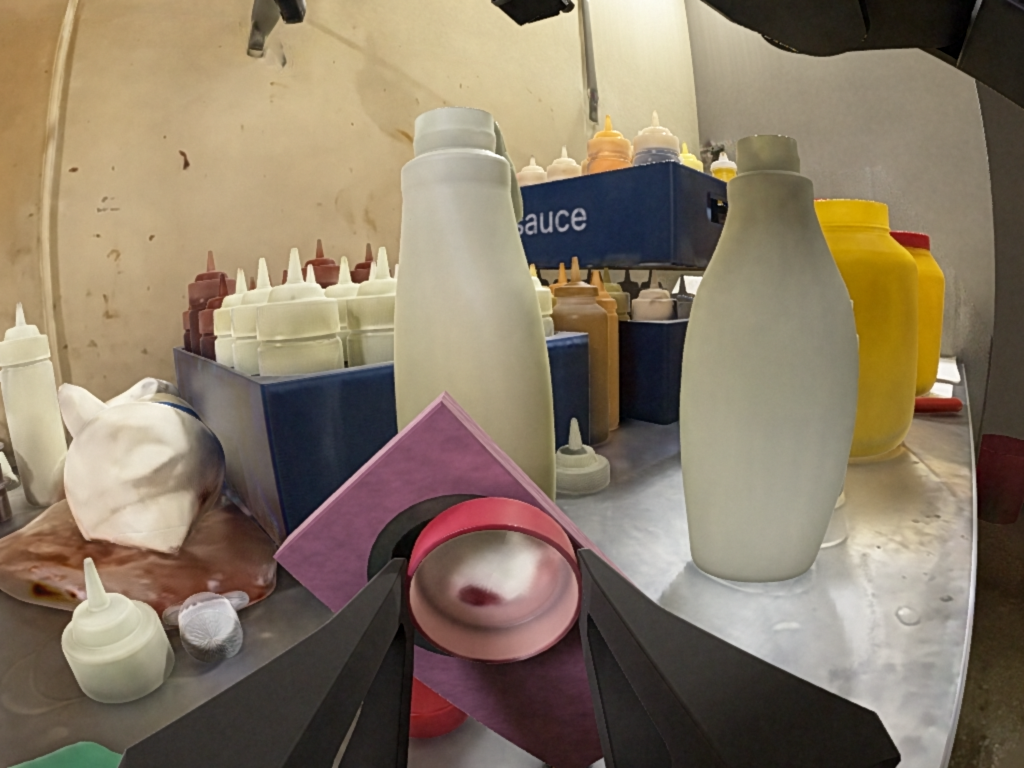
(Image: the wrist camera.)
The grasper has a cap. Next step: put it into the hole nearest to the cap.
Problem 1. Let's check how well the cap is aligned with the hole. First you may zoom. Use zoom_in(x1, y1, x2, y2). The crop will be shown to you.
zoom_in(260, 280, 690, 710)
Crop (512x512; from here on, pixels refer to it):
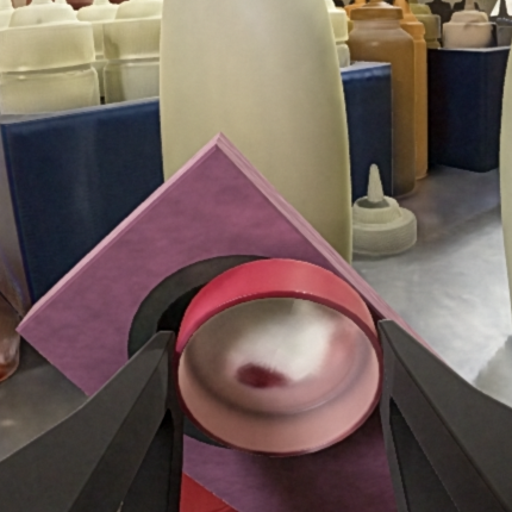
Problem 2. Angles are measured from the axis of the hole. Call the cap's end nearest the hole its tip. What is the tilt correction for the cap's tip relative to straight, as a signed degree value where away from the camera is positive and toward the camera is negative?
+3°
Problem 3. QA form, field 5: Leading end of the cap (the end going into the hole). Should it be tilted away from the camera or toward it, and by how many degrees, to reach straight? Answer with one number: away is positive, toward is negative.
3°
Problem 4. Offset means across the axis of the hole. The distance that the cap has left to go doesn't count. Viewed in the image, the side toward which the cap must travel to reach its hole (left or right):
Left
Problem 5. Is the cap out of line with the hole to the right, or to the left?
right
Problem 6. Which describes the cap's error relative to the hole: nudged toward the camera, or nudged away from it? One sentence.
It's nudged toward the camera.
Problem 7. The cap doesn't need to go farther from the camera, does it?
Yes, it does.
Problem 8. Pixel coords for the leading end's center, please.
[277, 339]
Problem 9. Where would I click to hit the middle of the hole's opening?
[244, 362]
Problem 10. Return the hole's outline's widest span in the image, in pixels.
191
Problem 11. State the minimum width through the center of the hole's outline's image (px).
156
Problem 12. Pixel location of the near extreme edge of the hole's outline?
[246, 277]
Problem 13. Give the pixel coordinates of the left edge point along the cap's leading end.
[182, 335]
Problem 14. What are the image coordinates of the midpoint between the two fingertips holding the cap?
[277, 352]
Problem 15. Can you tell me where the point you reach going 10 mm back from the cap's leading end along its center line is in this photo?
[278, 369]
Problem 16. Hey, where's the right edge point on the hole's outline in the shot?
[340, 364]
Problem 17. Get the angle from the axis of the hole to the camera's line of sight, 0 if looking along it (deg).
33
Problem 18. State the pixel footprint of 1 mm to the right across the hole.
4.8
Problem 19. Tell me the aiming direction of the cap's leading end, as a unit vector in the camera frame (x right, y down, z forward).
[-0.05, -0.24, 0.97]
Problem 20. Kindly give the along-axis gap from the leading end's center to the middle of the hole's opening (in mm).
3
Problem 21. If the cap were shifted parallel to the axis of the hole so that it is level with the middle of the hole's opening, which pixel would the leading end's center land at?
[277, 330]
